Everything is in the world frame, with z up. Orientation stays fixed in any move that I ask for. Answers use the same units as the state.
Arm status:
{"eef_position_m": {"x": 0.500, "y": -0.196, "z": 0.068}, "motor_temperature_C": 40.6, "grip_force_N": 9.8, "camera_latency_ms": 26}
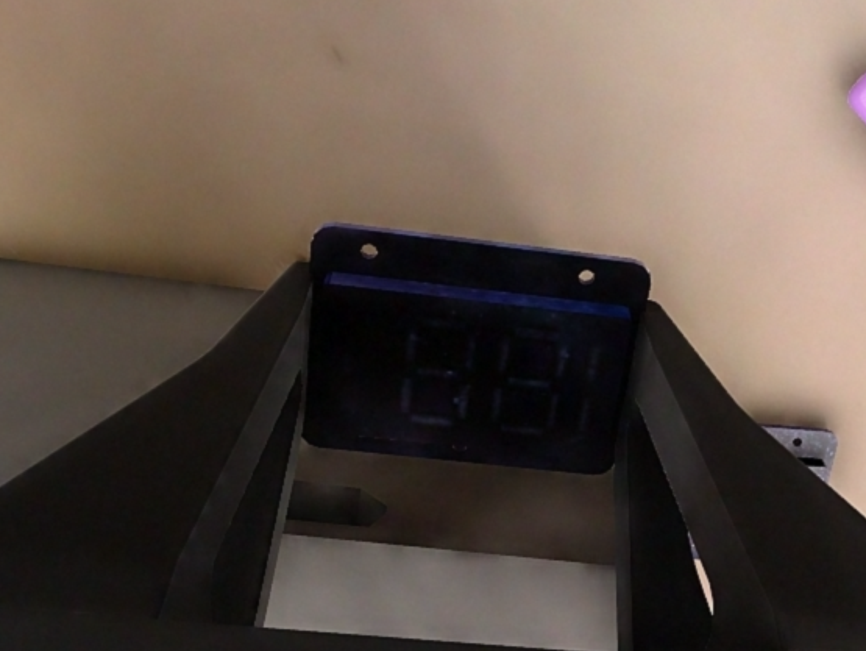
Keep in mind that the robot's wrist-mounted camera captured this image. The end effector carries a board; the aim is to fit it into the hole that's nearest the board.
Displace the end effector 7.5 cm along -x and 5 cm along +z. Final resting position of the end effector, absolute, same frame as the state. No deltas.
{"x": 0.425, "y": -0.196, "z": 0.118}
